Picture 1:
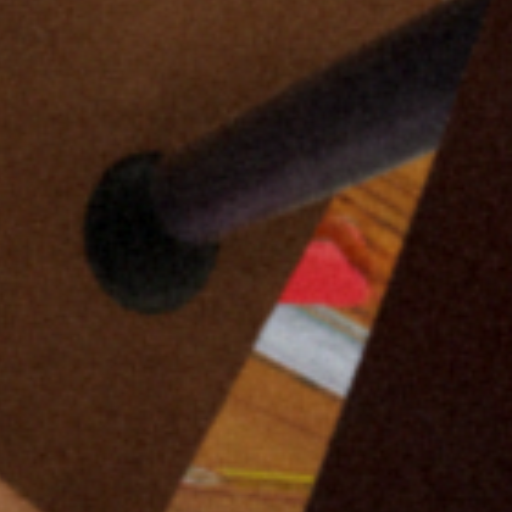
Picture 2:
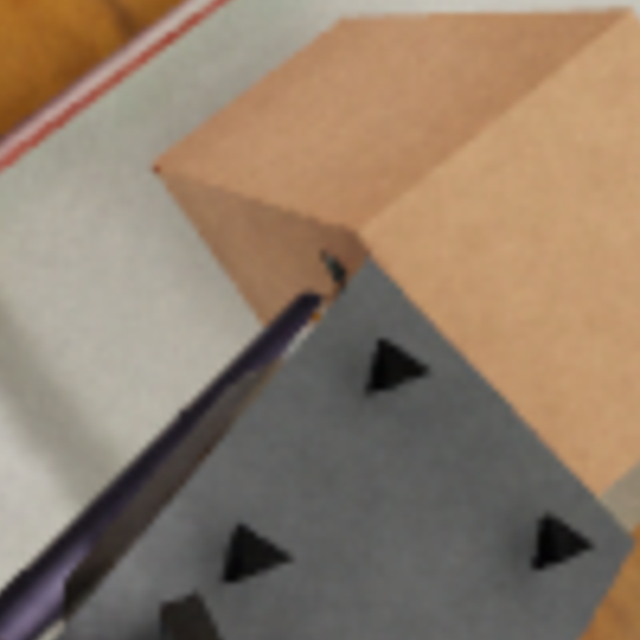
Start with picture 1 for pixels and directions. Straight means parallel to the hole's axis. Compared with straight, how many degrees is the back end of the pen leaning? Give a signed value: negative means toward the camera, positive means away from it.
-7°
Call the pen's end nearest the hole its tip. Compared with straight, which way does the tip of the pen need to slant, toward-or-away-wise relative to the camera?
Toward the camera
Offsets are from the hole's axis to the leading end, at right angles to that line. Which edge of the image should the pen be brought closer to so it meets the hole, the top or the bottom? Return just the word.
bottom
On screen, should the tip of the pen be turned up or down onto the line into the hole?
up
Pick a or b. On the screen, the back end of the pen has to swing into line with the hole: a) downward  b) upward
a
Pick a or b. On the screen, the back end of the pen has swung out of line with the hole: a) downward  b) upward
b
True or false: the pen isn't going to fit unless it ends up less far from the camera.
True
